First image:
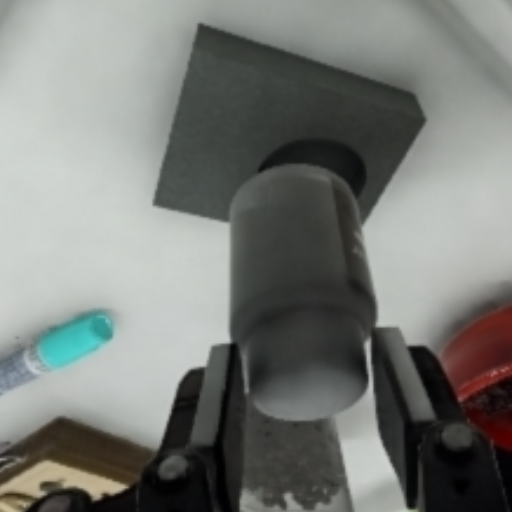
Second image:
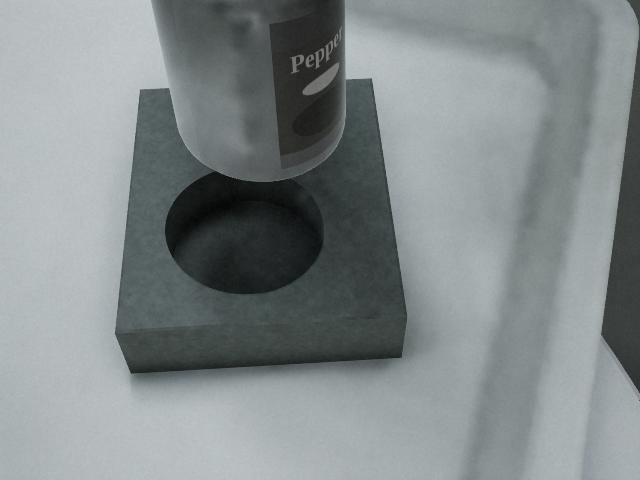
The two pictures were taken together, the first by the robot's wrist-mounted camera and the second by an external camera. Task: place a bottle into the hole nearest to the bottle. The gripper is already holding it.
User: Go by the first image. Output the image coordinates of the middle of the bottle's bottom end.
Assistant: (292, 208)
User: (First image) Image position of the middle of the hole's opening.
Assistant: (311, 181)
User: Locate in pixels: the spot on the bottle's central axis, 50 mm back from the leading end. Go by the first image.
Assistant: (303, 324)
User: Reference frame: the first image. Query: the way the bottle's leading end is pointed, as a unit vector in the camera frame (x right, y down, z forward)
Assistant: [-0.08, -0.65, 0.75]
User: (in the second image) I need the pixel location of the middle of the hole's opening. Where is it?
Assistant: (245, 226)
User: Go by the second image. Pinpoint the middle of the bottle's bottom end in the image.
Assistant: (261, 121)
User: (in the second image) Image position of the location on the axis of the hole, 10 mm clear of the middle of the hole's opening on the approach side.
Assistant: (242, 203)
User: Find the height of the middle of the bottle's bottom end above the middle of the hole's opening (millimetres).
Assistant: 27.8 mm
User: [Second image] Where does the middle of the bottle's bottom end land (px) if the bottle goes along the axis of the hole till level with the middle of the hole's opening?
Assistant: (267, 192)
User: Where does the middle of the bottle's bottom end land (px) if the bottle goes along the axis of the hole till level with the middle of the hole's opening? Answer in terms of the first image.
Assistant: (289, 162)
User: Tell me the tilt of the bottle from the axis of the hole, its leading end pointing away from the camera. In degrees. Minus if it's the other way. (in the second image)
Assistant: 1
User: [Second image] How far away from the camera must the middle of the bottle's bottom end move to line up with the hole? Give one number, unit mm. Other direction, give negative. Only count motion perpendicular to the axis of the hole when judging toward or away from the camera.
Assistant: -11.3
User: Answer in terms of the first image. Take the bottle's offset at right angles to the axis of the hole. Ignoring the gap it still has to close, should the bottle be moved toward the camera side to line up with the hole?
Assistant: No
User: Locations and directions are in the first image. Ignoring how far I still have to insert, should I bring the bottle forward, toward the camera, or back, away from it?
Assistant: I should bring it back.
